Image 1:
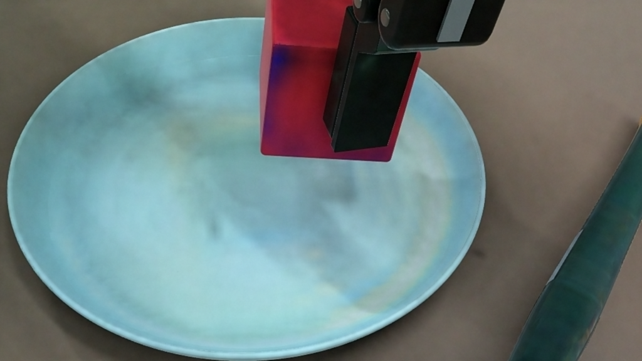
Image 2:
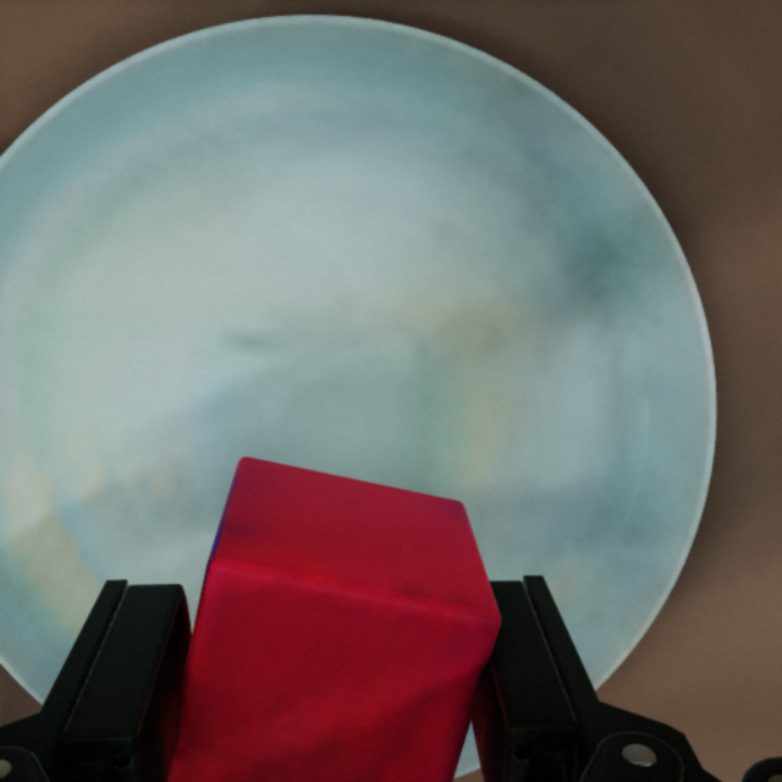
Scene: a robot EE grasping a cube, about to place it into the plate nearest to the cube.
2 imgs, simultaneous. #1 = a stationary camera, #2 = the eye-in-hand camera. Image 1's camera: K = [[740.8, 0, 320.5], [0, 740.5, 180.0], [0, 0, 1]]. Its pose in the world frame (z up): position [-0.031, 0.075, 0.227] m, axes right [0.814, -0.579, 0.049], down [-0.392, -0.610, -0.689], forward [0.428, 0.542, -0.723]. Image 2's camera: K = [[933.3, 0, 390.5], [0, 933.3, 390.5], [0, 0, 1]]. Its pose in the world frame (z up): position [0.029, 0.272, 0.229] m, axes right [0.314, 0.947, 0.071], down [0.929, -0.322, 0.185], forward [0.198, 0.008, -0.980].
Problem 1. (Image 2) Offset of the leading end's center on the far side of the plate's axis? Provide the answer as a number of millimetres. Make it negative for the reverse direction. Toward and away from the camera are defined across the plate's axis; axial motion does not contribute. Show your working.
Image 2: leading end at (329, 577), plate at (323, 441)
Image 1: leading end at (321, 116), plate at (252, 150)
Let g be the gap along the axis, d the offset away from image 2's camera, and s the offset to the right in image 2
s ≈ 1.0 mm
In image 2 it looks 30.1 mm out along the axis: 0.24 g + 0.97 d - 0.01 s = 30.1
In image 1 it looks 12.8 mm out along the axis: 0.72 g + 0.15 d + 0.68 s = 12.8
Solving: g = 10.9 mm, d = 28.3 mm
Answer: 28.3
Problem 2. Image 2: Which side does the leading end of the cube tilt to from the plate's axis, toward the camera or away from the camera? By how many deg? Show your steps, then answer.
If it were straight, the cube would be seen about 22° from end-on
It's seen about 27° from end-on
Its back end leans 27 - 22 = 5° away from the camera, so its leading end points toward the camera
Answer: toward, 5°
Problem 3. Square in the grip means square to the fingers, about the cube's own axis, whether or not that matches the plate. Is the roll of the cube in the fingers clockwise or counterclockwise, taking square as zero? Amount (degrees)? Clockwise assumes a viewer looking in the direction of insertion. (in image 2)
clockwise, 13°
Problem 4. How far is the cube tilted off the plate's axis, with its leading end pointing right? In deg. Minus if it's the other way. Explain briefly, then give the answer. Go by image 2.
Leading end at (329, 577)
50 mm back along its center line: (326, 715)
If it were straight, that would be at (331, 691)
The difference has a component of 5.3 px left
At about 5.94 px/mm, that's 5.3 / 5.94 = 0.9 mm
Its back end leans asin(0.9 / 50) = 1° that way, so its leading end points right
Answer: 1
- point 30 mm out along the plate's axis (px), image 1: (251, 91)
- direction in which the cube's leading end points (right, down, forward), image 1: [-0.14, 0.69, 0.71]
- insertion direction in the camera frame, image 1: [-0.05, 0.69, 0.72]
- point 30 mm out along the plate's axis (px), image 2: (323, 477)
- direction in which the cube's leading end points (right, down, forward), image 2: [-0.05, -0.27, 0.96]
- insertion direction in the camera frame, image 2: [-0.07, -0.18, 0.98]
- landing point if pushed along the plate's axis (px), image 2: (329, 559)
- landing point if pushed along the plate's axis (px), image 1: (320, 137)
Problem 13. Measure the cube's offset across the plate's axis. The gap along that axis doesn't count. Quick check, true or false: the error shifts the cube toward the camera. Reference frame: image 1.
False
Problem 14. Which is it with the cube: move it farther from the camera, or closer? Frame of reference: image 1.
Move it closer to the camera, 8.7 mm.
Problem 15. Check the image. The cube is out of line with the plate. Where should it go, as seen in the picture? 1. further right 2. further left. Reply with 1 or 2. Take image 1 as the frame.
2
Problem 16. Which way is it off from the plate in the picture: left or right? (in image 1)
Right
